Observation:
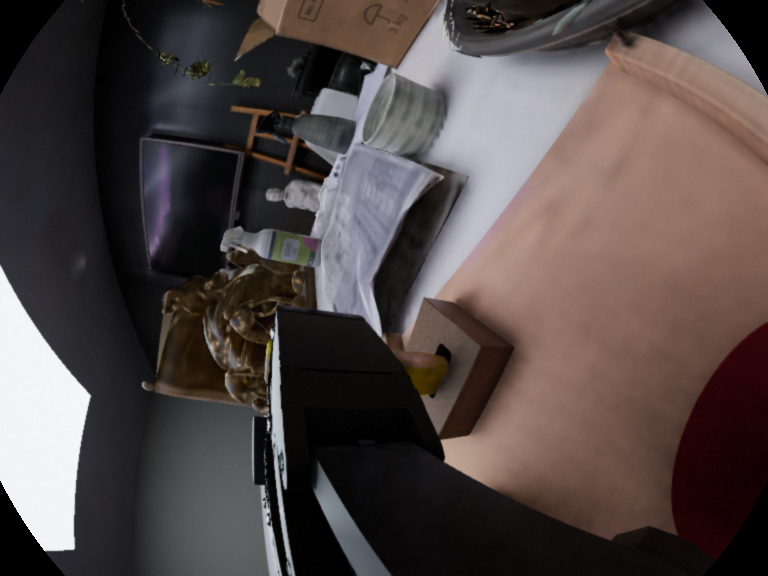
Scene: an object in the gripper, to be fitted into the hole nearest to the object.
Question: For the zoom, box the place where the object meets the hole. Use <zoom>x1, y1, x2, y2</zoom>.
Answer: <zoom>380, 300, 510, 430</zoom>
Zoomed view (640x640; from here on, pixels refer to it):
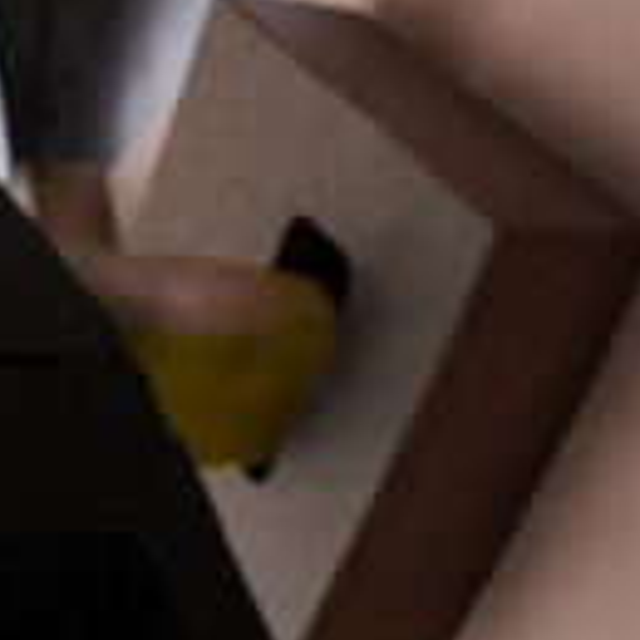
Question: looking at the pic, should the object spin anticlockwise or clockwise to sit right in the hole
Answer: anticlockwise
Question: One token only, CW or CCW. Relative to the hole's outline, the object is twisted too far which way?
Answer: CW
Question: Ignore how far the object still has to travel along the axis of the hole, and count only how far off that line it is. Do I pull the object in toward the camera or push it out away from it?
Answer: Push it out away from the camera, 4.7 mm.
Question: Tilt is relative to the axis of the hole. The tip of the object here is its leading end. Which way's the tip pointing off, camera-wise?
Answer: Toward the camera.
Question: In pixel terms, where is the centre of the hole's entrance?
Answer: [278, 351]
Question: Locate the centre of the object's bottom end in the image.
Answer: [296, 371]
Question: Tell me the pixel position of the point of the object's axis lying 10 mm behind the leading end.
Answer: [219, 371]
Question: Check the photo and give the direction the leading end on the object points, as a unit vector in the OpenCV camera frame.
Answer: [0.93, 0.13, 0.35]
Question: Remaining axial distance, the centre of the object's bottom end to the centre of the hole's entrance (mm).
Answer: 0.8 mm
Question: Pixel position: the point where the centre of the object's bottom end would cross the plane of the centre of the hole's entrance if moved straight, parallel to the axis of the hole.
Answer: [302, 371]
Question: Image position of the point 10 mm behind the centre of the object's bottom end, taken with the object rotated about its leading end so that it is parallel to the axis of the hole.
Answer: [221, 371]
